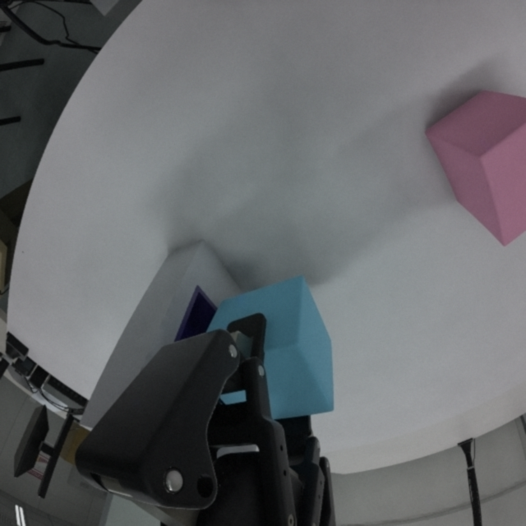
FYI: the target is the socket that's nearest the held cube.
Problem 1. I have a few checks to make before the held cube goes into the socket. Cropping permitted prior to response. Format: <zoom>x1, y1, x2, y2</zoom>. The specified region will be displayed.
<zoom>120, 250, 360, 490</zoom>
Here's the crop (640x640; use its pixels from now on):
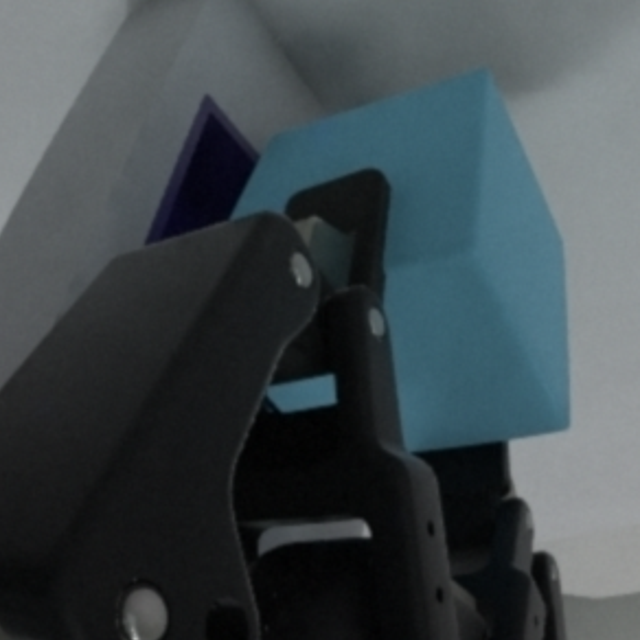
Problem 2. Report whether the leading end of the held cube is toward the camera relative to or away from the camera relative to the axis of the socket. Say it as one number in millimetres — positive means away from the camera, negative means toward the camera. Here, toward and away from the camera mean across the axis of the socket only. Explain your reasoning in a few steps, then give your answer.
Leading end at (296, 295), socket at (252, 284)
Gap along the axis ≈ 4.7 mm
Pushed straight in, it lands at (280, 298)
Its miss has a component of 25.1 px away from the camera
Scale that way ≈ 2.33 px/mm
Offset = 25.1 / 2.33 = 10.8 mm
Final answer: +10.8
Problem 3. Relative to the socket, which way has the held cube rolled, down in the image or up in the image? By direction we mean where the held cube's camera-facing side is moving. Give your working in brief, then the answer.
Across its leading end, its midline runs from (232, 208) to (350, 366)
Matched to the socket, that would run from (225, 225) to (353, 350)
So it's rolled about 11° up in the image
Final answer: up
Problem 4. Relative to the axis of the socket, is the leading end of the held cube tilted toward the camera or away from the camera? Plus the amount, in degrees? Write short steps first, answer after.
If it were straight, the held cube would be seen about 57° from end-on
It's seen about 58° from end-on
Its back end leans 58 - 57 = 1° away from the camera, so its leading end points toward the camera
Final answer: 1° toward
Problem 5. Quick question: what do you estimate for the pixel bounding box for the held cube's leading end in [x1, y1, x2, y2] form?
[183, 133, 370, 461]
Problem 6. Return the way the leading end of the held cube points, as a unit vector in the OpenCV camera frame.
[-0.89, 0.32, 0.33]
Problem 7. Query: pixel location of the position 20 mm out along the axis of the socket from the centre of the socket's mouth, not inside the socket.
(323, 271)
